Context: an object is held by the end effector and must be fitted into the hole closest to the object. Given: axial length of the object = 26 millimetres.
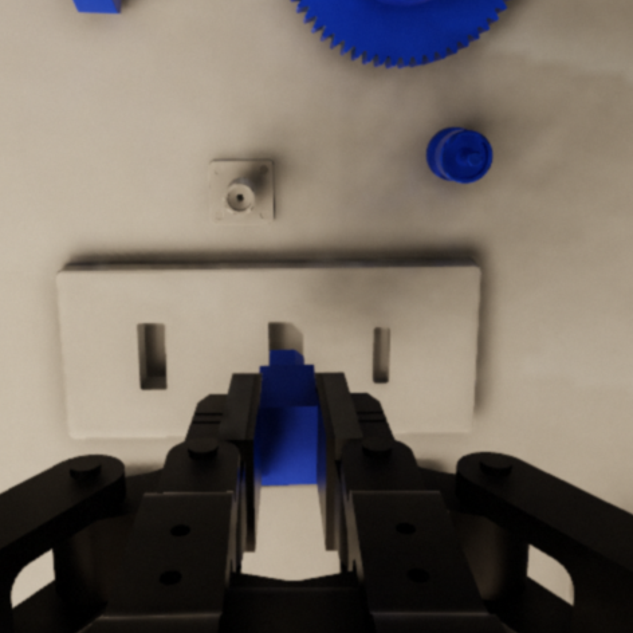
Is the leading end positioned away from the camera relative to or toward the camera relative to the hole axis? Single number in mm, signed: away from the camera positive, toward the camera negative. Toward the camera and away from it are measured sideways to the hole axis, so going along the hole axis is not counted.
-1.9
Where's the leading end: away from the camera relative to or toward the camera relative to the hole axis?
Toward
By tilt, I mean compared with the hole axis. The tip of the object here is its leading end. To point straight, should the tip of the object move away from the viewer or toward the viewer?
away
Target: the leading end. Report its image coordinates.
(287, 378)
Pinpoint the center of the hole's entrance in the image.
(286, 354)
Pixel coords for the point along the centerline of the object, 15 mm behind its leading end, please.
(288, 415)
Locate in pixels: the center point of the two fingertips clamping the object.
(288, 425)
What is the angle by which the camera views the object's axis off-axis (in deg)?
34°
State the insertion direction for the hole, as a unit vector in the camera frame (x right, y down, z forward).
[-0.02, -0.20, 0.98]
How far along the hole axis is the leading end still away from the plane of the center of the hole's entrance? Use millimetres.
22.6 mm
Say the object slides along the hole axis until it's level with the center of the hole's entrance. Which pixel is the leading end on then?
(285, 348)
